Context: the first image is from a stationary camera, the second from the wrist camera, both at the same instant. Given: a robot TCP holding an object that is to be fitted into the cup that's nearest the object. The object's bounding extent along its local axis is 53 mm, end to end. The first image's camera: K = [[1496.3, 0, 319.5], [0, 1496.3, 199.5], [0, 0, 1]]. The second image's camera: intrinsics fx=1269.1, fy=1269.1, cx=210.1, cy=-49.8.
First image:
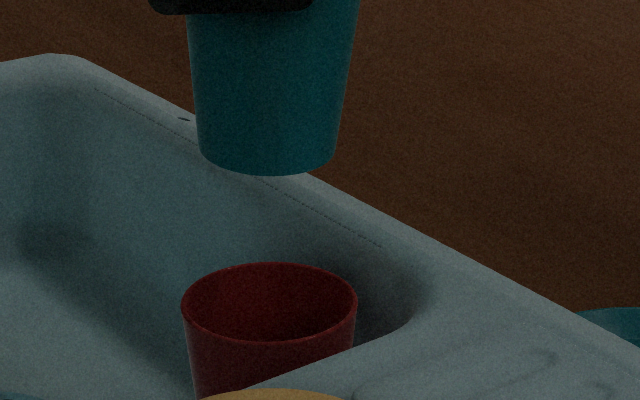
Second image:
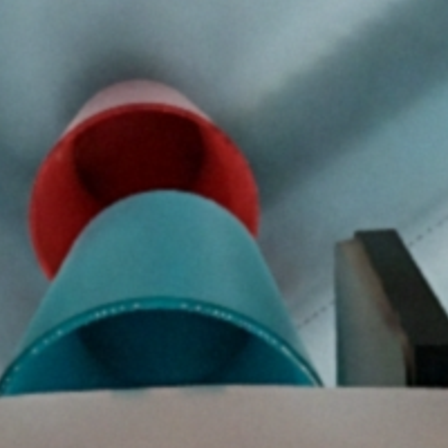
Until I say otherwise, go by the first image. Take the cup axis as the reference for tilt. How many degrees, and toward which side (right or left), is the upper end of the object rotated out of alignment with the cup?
2.8° to the right
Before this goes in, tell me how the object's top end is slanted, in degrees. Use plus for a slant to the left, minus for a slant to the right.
-2.8°
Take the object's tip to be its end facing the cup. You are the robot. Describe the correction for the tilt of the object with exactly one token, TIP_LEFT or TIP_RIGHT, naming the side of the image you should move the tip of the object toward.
TIP_RIGHT
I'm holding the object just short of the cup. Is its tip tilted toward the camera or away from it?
Away from the camera.
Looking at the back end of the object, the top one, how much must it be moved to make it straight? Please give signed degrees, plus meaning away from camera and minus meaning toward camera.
+3.2°
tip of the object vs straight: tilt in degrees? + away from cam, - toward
+3.2°
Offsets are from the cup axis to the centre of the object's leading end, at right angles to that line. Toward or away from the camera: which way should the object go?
Toward the camera
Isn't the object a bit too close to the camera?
No
